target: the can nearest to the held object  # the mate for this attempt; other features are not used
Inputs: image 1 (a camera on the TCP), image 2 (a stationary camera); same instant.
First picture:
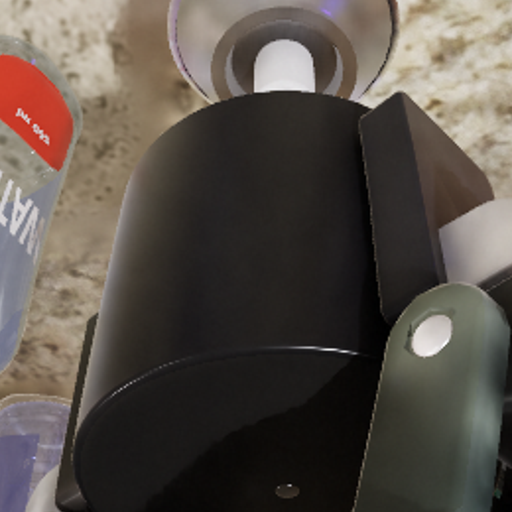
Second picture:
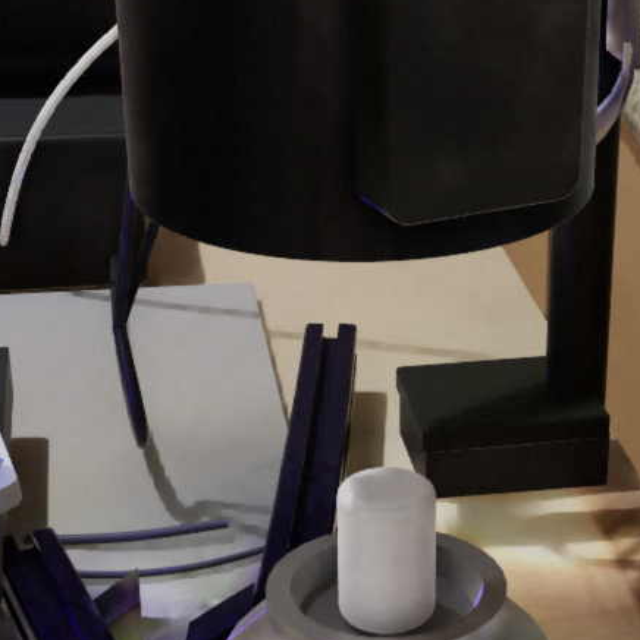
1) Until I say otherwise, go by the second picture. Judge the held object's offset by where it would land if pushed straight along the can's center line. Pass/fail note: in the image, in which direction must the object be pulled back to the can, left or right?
Right
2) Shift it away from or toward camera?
Toward
